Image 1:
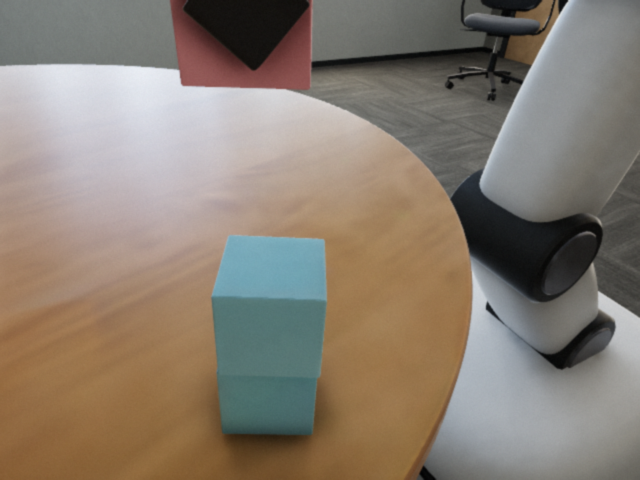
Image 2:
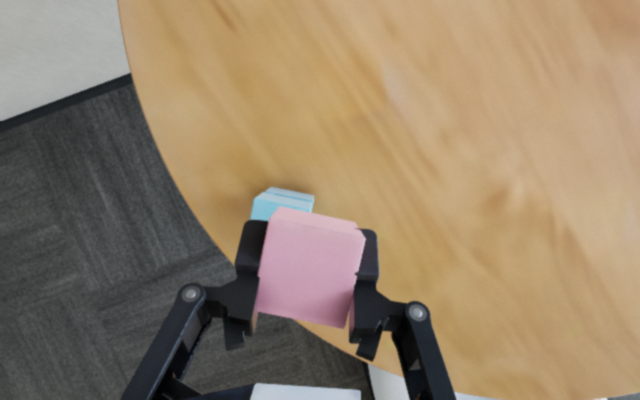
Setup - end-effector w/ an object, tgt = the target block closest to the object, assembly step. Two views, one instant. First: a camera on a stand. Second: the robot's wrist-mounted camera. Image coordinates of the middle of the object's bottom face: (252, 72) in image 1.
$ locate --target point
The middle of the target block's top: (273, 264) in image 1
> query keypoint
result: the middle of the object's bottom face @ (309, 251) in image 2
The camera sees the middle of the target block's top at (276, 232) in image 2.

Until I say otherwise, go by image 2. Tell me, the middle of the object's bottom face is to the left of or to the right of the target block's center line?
Right
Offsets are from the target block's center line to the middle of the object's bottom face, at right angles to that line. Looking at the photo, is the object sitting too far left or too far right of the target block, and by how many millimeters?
Too far right, 18.0 mm
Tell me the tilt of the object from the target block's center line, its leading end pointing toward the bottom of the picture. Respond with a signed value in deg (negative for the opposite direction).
1.5
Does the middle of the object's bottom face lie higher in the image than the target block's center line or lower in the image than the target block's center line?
Higher
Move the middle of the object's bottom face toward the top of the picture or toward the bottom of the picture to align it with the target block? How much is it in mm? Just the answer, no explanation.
2.8 mm down
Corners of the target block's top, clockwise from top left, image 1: (227, 233), (325, 237), (327, 301), (209, 297)
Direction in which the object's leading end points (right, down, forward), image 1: [-0.03, 0.83, 0.55]
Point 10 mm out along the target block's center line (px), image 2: (274, 236)
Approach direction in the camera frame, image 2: [-0.01, -0.12, 0.99]
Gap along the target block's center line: 48.8 mm
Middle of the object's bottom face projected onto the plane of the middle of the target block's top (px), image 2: (311, 226)
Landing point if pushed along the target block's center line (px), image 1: (256, 231)
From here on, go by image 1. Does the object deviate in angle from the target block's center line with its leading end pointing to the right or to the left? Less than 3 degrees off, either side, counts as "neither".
neither
